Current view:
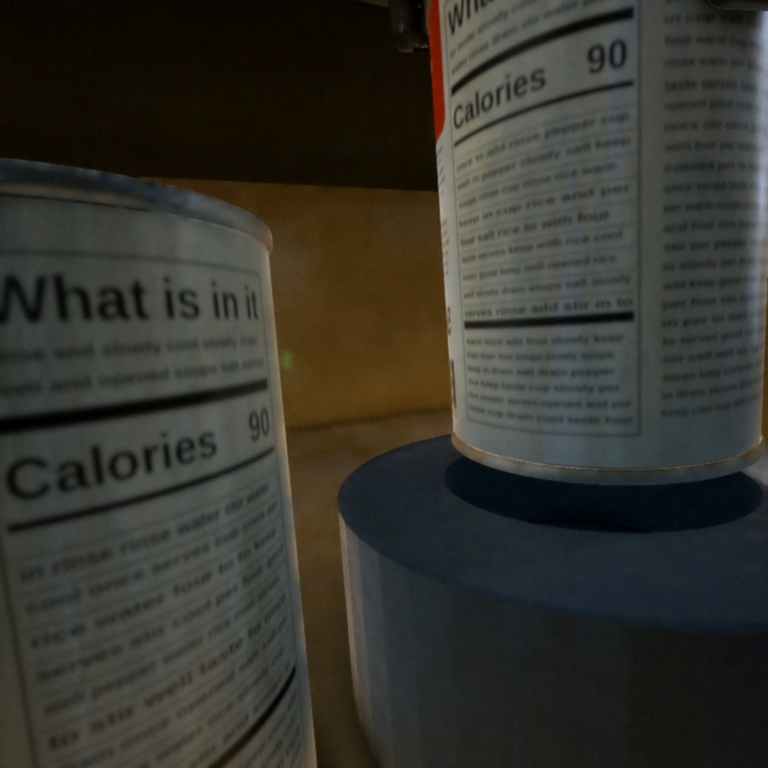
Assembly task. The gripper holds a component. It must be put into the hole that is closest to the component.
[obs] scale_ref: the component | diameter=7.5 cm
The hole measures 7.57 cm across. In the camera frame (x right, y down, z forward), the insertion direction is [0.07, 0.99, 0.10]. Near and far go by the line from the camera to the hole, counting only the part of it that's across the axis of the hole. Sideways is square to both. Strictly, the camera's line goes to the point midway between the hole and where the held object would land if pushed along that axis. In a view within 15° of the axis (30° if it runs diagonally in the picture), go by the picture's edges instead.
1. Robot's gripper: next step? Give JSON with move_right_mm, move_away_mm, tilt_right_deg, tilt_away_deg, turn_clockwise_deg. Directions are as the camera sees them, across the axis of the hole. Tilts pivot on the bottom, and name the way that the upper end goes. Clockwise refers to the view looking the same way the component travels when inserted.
{"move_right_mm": -1.6, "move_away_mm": -4.3, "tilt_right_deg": 0, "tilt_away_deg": 3, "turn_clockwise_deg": 0}
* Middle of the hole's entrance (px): (583, 473)
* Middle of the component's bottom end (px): (588, 434)
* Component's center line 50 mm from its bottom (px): (585, 248)
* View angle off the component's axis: 74 degrees
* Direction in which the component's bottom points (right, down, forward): [0.08, 0.99, 0.15]
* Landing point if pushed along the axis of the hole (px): (589, 468)
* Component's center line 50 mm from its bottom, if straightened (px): (584, 250)
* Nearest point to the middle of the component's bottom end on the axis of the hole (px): (582, 438)
